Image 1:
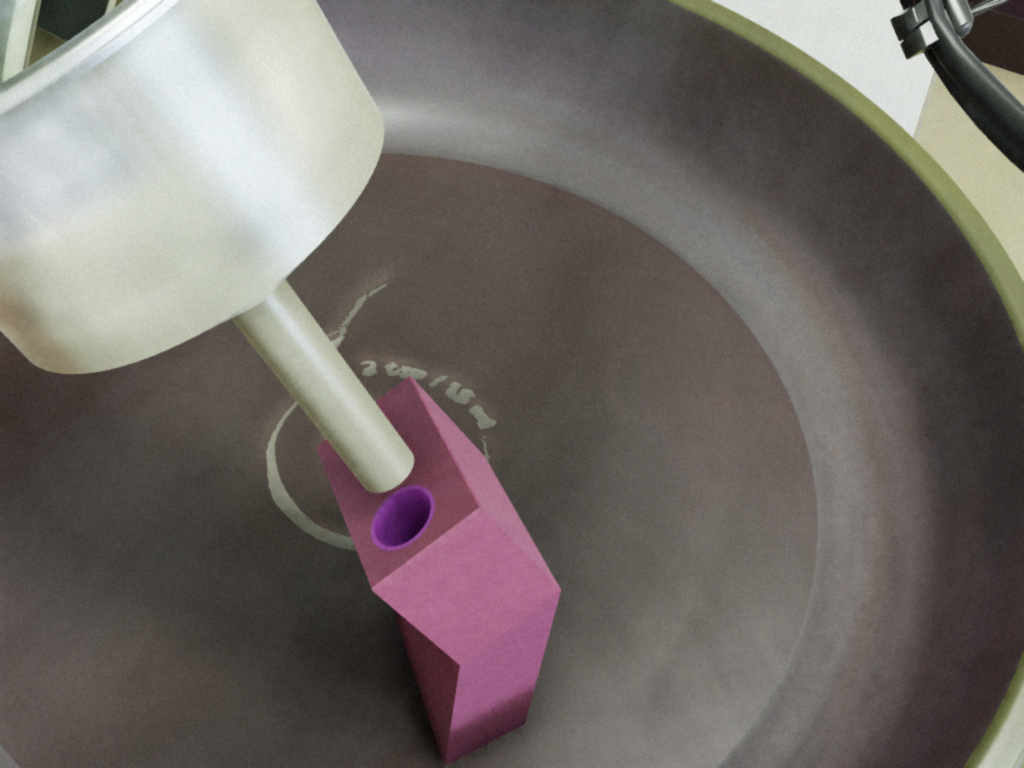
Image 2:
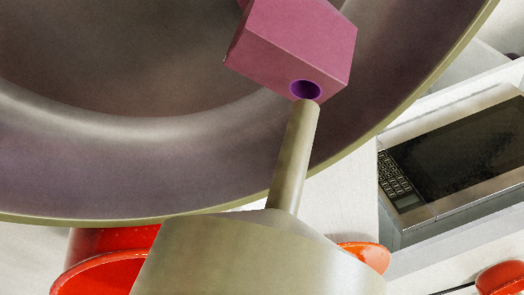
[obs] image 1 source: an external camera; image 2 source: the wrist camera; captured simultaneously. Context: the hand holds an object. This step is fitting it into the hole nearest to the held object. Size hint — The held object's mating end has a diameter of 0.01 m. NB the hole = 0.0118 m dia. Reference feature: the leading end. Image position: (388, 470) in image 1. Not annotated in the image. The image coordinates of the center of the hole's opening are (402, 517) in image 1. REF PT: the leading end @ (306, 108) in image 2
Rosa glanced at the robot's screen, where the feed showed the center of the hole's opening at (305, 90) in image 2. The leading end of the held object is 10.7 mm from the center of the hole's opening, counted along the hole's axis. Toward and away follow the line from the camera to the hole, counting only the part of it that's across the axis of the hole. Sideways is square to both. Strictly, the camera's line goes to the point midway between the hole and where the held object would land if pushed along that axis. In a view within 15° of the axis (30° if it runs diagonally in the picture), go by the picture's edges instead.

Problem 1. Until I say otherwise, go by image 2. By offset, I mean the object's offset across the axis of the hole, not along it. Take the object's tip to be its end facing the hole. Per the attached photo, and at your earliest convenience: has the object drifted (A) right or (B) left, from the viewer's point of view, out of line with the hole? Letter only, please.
A
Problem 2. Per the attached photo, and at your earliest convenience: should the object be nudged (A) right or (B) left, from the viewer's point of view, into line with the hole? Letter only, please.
B
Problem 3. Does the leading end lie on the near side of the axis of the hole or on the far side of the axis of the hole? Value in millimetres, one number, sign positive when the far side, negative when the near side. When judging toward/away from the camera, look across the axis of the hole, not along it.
-4
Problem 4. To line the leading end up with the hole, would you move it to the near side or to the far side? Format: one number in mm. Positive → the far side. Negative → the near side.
4
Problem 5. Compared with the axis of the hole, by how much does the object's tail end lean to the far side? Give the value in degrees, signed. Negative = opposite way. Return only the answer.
-7
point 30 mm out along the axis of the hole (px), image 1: (300, 420)
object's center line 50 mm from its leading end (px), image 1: (223, 252)
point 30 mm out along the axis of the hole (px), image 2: (288, 157)
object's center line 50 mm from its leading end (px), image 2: (273, 240)
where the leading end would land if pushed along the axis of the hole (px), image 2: (311, 85)
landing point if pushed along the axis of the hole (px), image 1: (422, 503)
